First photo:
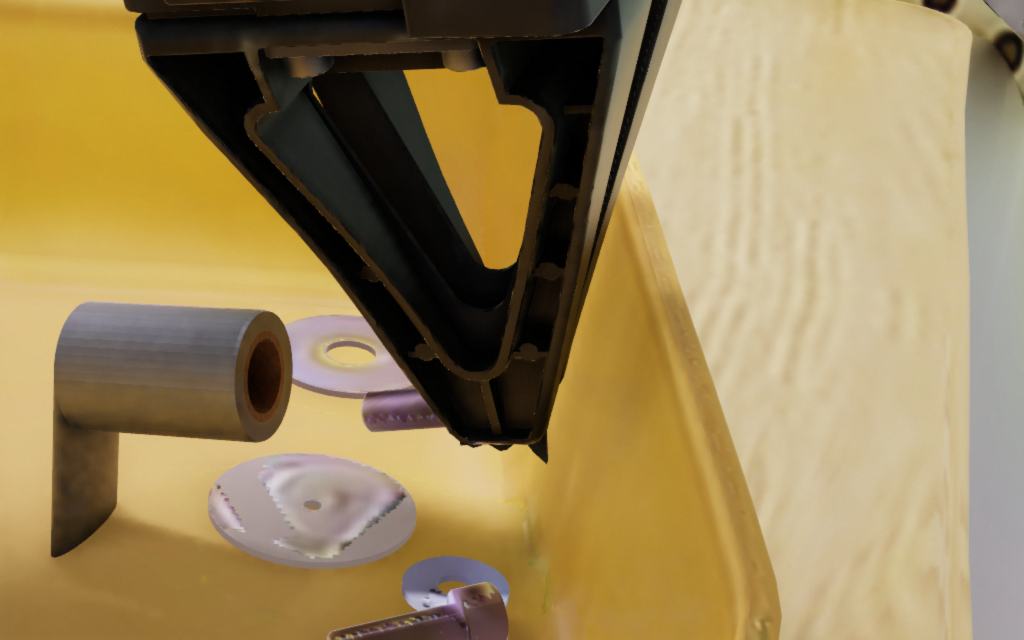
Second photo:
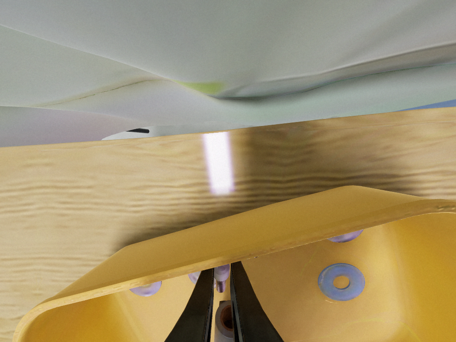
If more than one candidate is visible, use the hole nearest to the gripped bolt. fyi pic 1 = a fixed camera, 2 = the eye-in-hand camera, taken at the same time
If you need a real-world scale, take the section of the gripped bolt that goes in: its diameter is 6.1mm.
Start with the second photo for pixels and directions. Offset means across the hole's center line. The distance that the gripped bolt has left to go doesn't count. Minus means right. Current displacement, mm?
7.6 mm
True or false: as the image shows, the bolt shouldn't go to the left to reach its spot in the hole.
True
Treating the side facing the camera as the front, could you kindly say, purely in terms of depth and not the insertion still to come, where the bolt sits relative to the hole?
Behind it
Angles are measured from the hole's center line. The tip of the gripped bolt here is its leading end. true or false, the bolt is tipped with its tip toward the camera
false
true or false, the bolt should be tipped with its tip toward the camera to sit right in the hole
true
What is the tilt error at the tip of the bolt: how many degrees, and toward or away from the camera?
8° away from the camera
